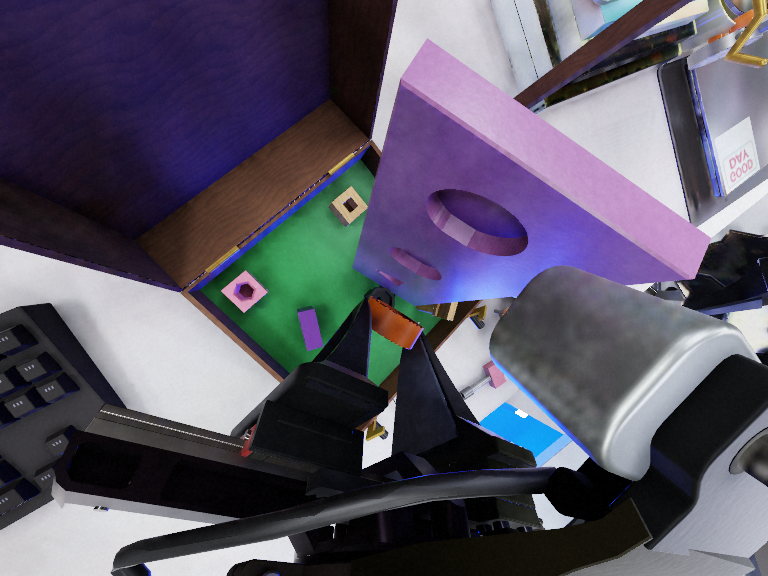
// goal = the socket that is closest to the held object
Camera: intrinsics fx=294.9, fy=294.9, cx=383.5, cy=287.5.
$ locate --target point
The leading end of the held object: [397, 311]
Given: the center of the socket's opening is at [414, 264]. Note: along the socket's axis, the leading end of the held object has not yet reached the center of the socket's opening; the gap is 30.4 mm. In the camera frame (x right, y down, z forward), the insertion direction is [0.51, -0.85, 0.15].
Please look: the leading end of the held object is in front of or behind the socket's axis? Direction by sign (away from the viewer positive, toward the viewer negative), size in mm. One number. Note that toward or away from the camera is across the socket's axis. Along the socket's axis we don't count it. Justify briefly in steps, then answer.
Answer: Leading end at [397, 311], socket at [414, 264]
Gap along the axis ≈ 30.4 mm
Pushed straight in, it lands at [424, 264]
Its miss has a component of 5.3 px toward the viewer
Scale that way ≈ 0.49 px/mm
Offset = 5.3 / 0.49 = 10.8 mm
Answer: -10.8

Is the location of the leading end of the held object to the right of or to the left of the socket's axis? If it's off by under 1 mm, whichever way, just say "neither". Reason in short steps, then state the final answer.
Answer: Leading end at [397, 311], socket at [414, 264]
Gap along the axis ≈ 30.4 mm
Pushed straight in, it lands at [424, 264]
Its miss has a component of 8.6 px to the right
Scale that way ≈ 1.76 px/mm
Offset = 8.6 / 1.76 = 4.9 mm
Answer: Right

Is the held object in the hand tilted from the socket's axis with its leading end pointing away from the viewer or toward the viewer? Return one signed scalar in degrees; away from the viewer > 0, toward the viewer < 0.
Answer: -9

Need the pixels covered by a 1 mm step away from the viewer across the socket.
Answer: 0.5

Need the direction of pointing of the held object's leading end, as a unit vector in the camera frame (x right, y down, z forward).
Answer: [0.52, -0.85, -0.01]

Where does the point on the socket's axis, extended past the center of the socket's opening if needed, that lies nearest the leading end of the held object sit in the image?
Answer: [388, 308]
